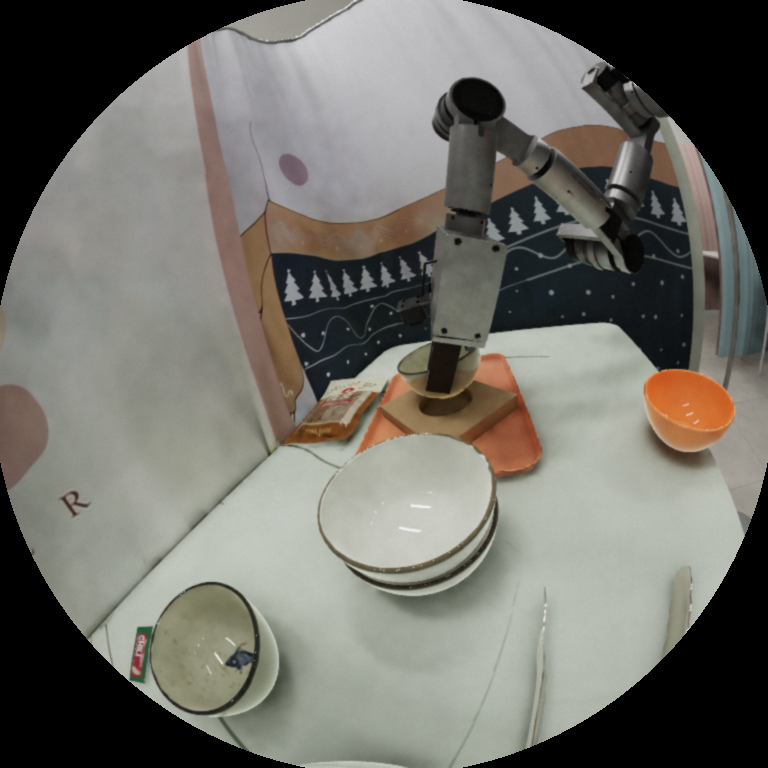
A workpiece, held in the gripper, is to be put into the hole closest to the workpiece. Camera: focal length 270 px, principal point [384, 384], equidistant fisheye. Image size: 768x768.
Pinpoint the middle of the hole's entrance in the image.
[445, 400]

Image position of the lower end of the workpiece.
[450, 389]

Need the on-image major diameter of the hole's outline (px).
55 px

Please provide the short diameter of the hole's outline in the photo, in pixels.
27 px

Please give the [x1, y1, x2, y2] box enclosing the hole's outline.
[418, 386, 472, 416]

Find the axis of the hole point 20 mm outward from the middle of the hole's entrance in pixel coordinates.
[442, 387]

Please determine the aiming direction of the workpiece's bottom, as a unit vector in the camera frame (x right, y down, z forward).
[0.40, 0.85, 0.34]

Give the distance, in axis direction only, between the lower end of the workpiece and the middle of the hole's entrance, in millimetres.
7.4 mm

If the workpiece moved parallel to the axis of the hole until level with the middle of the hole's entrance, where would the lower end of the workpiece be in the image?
[451, 394]

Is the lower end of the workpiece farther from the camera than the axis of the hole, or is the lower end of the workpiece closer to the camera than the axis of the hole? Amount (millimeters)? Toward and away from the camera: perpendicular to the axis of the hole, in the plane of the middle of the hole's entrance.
Can't tell exactly from this view: probably between 6.0 mm farther and 18.0 mm farther. A closer look or another angle would help.

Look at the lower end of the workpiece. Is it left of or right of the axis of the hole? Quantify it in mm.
Right, 10.2 mm

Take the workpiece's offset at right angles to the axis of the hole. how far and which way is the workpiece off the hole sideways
10.2 mm right

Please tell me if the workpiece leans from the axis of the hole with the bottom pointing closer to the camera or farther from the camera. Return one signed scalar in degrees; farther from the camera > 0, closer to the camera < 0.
-1

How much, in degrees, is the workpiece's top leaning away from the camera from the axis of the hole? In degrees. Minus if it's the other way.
1
